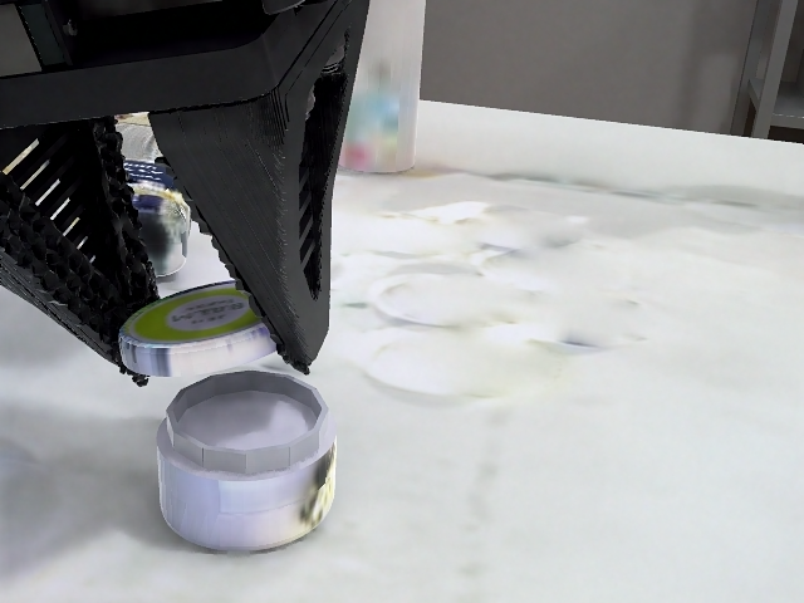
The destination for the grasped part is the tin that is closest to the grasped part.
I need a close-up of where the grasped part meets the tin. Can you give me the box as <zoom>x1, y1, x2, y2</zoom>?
<zoom>60, 203, 460, 603</zoom>
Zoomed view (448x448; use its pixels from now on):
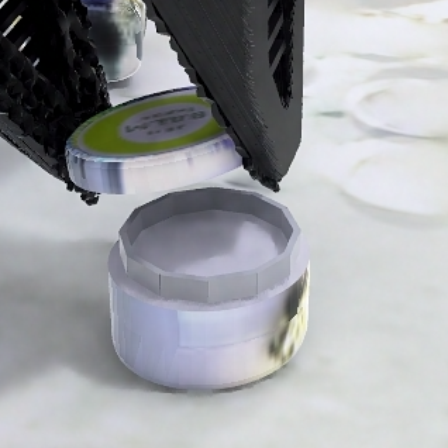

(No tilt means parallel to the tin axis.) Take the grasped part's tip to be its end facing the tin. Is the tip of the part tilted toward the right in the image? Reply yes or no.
yes

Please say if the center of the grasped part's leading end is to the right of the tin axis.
No

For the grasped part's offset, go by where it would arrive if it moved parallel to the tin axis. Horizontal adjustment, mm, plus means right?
7 mm

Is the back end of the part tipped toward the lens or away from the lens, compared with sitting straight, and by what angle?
Away from the lens, 6°

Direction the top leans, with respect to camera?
Away from the camera.

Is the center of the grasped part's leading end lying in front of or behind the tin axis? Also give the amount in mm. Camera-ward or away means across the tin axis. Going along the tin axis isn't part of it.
Behind, 11 mm

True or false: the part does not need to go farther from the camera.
True

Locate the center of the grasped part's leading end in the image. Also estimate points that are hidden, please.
[175, 150]

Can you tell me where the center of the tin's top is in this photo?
[210, 230]

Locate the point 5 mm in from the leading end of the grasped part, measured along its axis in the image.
[170, 127]

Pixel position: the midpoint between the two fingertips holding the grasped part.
[188, 170]

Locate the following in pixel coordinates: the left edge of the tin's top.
[118, 233]

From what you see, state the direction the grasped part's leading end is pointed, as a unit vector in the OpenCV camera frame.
[0.14, 0.93, 0.35]

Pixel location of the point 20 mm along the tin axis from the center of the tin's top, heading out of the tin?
[209, 139]

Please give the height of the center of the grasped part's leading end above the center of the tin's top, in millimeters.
12 mm

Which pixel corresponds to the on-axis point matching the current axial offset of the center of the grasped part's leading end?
[210, 175]

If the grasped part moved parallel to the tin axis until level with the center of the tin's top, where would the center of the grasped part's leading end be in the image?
[177, 203]

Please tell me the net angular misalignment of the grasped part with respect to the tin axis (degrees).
12 degrees
